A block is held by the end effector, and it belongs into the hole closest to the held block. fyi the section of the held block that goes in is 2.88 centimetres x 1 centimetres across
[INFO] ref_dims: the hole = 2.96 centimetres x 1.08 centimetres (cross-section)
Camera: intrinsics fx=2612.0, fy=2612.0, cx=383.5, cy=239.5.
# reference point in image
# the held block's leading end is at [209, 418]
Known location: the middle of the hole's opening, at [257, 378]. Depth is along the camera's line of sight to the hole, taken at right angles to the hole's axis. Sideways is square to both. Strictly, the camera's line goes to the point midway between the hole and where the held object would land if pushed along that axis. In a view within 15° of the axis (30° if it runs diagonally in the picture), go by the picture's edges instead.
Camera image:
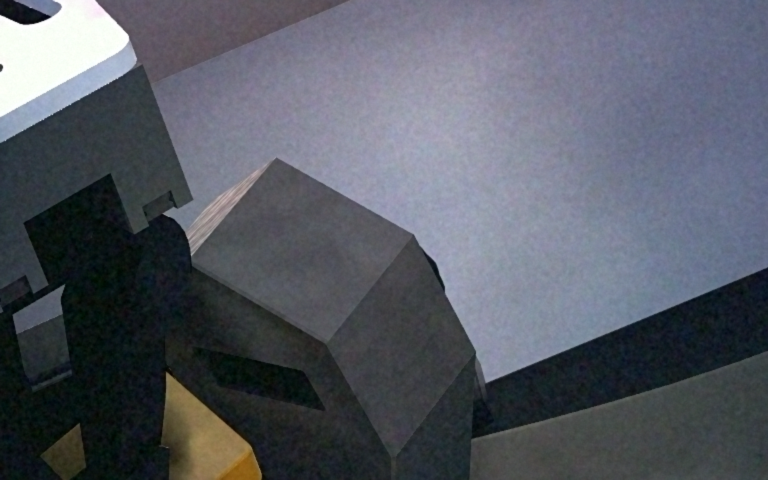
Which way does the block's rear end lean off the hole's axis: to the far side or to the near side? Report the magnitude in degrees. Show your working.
If it were straight, the block would be seen about 67° from end-on
It's seen about 77° from end-on
Its rear end leans 77 - 67 = 10° to the far side, so its leading end points to the near side
So: far side, 10°
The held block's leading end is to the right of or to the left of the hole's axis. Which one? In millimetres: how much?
left, 2.2 mm
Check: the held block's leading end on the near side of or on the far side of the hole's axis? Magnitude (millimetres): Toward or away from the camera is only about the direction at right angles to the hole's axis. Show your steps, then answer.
Leading end at [209, 418], hole at [257, 378]
Gap along the axis ≈ 12.9 mm
Pushed straight in, it lands at [250, 368]
Its miss has a component of 3.3 px to the near side
Scale that way ≈ 2.28 px/mm
Offset = 3.3 / 2.28 = 1.4 mm
So: near side, 1.4 mm
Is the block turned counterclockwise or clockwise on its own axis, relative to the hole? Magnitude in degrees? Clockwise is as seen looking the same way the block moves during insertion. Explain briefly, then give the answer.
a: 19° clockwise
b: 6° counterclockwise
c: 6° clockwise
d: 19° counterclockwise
Across its leading end, its midline runs from [160, 375] to [260, 463]
Matched to the hole, that would run from [169, 391] to [252, 446]
So it's rolled about 19° clockwise
So: a
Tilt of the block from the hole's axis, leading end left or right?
right
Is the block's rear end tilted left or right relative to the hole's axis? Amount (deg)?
left, 10°
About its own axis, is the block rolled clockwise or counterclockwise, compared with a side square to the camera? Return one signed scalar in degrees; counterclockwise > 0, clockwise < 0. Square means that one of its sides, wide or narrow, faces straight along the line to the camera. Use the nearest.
34
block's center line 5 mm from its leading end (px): [189, 435]
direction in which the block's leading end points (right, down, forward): [0.73, -0.61, 0.31]
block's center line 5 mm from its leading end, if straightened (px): [193, 438]
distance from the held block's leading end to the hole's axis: 2.6 mm
